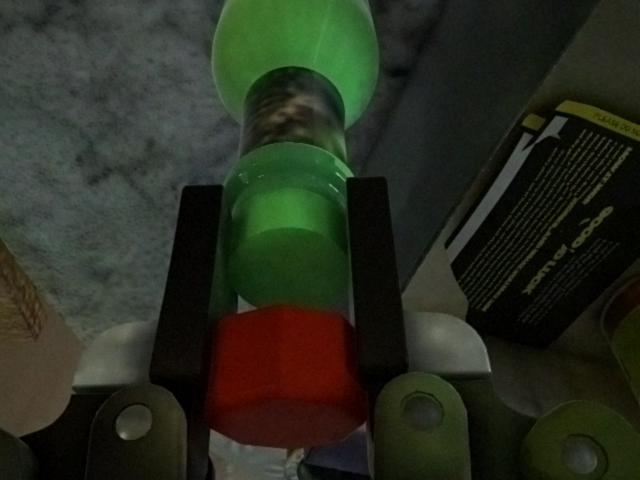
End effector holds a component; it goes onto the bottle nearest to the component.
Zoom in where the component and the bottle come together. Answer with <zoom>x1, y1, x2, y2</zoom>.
<zoom>60, 130, 410, 480</zoom>
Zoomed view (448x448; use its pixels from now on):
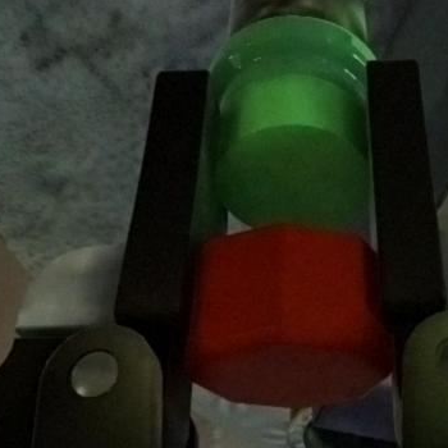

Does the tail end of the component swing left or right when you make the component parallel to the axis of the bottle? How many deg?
Left, 1°

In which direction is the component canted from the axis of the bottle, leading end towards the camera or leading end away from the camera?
Towards

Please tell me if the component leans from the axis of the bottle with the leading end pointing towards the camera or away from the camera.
Towards
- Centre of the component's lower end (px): [290, 272]
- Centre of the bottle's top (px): [293, 185]
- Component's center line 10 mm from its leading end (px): [289, 350]
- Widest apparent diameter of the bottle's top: 158 px
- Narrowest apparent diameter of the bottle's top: 115 px
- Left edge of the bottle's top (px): [214, 182]
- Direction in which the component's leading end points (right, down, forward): [-0.02, -0.80, 0.59]
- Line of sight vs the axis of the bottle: 43°
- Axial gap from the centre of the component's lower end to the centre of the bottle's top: 15 mm
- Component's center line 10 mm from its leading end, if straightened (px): [288, 340]
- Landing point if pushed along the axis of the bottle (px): [293, 186]
